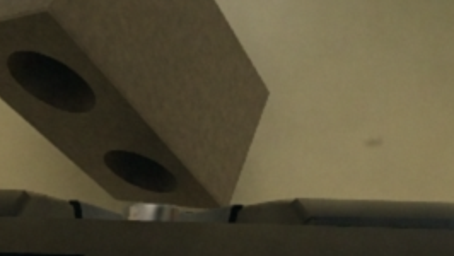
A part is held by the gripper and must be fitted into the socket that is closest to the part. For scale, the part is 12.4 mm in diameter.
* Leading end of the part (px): (151, 207)
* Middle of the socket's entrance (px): (140, 172)
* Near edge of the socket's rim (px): (146, 157)
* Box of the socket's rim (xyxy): [103, 149, 178, 193]
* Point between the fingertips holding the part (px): (150, 242)
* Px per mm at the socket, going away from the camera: 1.8
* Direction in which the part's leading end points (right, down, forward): [0.02, -0.99, 0.16]
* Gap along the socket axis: 7.1 mm
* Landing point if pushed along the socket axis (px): (163, 177)
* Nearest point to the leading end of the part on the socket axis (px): (127, 201)

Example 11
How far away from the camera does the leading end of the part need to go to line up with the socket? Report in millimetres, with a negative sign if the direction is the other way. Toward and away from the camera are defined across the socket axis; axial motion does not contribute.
2.4

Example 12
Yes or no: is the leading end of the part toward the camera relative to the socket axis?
Yes

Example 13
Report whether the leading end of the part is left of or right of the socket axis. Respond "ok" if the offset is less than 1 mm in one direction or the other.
Right

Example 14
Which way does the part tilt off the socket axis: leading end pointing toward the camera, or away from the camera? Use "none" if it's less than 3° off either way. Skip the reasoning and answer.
Toward

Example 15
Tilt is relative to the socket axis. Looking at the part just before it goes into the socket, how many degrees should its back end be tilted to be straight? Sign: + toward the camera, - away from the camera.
+11°

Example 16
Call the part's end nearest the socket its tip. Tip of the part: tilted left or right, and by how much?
Left by 22°

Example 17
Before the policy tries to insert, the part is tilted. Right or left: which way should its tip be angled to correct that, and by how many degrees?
Right, 22 degrees
